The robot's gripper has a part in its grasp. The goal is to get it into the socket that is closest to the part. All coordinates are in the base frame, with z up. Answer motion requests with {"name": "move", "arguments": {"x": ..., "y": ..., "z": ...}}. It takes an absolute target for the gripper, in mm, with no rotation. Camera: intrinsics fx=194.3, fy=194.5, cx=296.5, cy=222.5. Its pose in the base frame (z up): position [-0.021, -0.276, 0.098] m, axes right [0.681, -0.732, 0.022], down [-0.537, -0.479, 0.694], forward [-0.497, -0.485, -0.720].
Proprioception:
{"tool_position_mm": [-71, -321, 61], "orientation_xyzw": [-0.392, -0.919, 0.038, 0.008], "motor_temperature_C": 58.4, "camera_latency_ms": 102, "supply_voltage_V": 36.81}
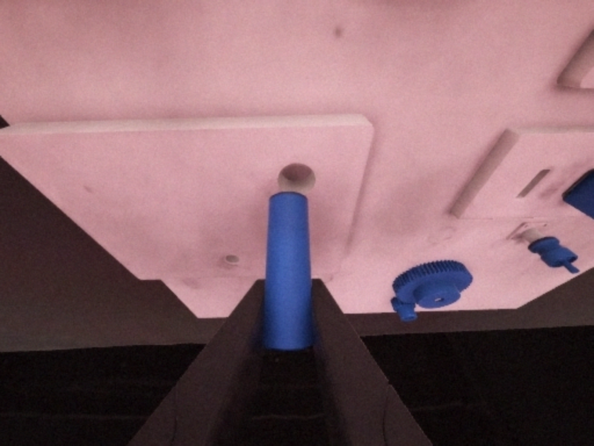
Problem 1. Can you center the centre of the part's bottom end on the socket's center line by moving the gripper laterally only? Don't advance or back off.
{"name": "move", "arguments": {"x": -69, "y": -324, "z": 61}}
